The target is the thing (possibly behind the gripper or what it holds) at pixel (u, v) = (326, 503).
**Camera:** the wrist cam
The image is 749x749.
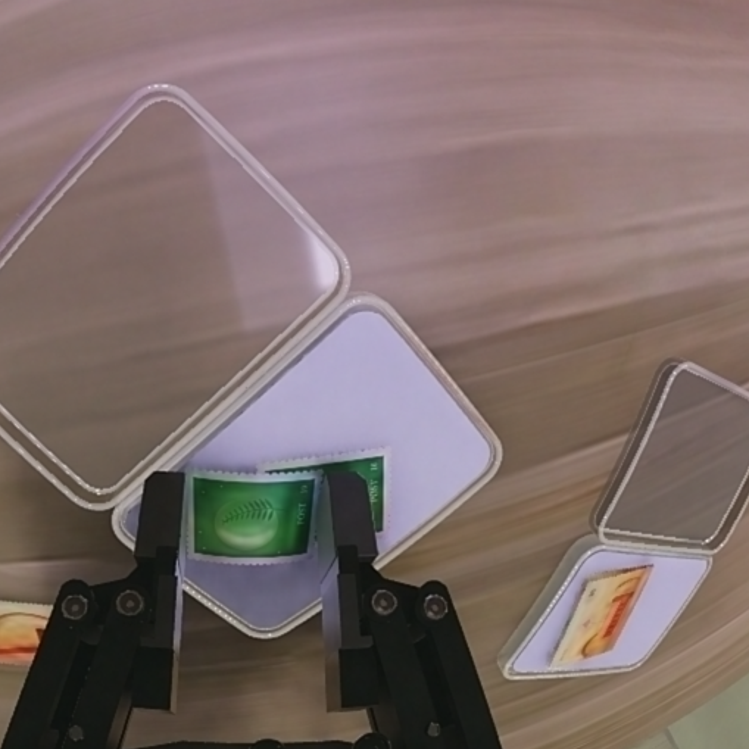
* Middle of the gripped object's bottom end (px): (252, 516)
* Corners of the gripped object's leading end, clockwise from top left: (184, 466), (323, 468), (312, 558), (187, 557)
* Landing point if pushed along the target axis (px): (252, 516)
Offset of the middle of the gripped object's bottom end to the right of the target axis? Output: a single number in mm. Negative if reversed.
-17.0
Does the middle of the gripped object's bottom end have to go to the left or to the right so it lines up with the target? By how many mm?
17.0 mm right
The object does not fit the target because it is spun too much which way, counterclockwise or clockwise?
clockwise
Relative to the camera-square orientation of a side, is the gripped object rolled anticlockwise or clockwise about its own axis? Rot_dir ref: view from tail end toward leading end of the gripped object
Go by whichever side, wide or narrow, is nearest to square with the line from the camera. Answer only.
Clockwise
